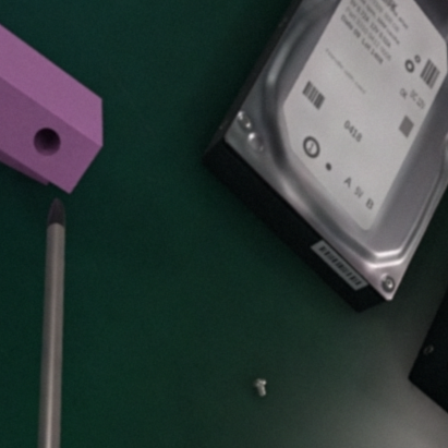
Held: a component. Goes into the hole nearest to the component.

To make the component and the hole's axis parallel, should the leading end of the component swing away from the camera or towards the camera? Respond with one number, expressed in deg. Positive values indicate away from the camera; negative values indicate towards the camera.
1

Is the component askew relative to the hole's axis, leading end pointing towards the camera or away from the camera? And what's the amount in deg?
Towards, 1°

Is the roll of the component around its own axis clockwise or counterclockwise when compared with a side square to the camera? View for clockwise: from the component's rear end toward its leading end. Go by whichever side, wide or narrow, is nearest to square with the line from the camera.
Clockwise
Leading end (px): [56, 199]
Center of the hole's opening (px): [47, 142]
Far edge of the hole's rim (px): [46, 155]
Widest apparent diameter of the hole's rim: 28 px
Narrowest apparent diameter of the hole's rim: 27 px
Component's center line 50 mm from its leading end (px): [51, 324]
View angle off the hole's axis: 28°

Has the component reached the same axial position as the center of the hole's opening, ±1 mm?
No
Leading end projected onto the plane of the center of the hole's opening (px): [59, 143]
